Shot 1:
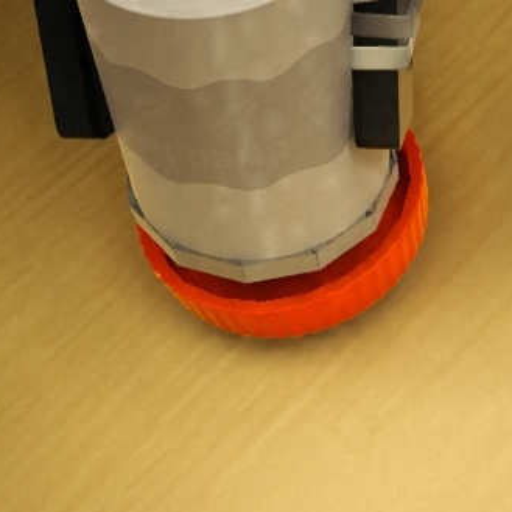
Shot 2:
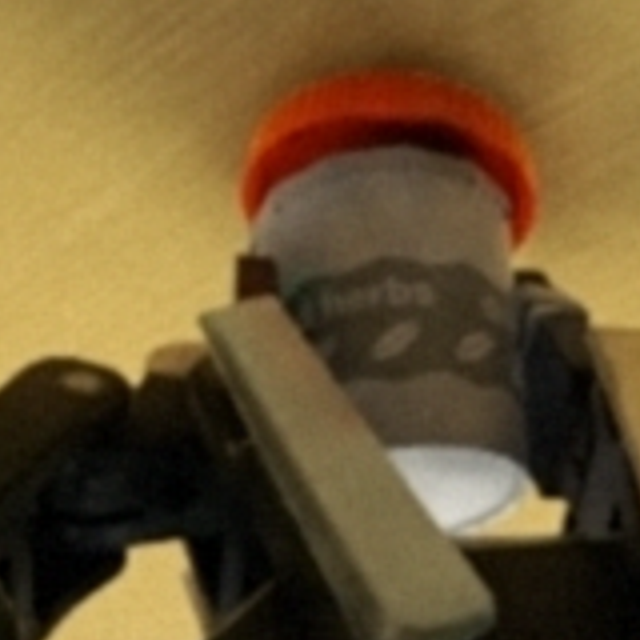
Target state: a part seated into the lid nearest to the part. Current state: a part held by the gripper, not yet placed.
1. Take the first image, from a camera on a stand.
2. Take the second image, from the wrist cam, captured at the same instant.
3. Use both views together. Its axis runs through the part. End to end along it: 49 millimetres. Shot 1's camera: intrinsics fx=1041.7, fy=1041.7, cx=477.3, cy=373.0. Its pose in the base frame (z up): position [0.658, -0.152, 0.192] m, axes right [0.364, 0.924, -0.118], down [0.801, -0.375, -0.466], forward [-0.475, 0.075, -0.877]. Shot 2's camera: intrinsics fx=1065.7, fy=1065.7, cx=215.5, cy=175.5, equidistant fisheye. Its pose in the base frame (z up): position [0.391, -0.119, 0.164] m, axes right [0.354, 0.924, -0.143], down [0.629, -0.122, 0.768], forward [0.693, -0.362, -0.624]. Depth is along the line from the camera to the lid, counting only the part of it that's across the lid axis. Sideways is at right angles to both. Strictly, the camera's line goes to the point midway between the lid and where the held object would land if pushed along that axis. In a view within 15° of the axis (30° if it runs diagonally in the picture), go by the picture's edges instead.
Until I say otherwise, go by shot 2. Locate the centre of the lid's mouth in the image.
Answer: [388, 212]

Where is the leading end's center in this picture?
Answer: [381, 235]

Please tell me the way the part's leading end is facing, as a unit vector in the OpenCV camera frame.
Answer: [0.01, -0.75, 0.66]

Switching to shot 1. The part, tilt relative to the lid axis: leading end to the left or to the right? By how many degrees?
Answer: 8° left

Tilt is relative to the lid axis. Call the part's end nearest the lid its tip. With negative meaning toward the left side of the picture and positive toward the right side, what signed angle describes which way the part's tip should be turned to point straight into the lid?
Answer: +8°

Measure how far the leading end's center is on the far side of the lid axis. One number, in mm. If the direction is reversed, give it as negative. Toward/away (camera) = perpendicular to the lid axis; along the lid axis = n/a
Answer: -0.3

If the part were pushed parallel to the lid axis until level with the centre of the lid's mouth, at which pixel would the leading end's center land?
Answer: [273, 190]

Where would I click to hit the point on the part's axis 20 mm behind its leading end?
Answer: [244, 87]

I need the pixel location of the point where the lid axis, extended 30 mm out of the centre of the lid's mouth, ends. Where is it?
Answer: [221, 63]

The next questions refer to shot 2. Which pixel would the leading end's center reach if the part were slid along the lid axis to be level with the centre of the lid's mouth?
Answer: [382, 213]

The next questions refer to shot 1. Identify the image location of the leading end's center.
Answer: [265, 173]

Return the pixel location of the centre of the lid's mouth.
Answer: [278, 187]

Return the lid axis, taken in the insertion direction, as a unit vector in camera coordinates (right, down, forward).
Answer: [0.12, 0.47, 0.88]
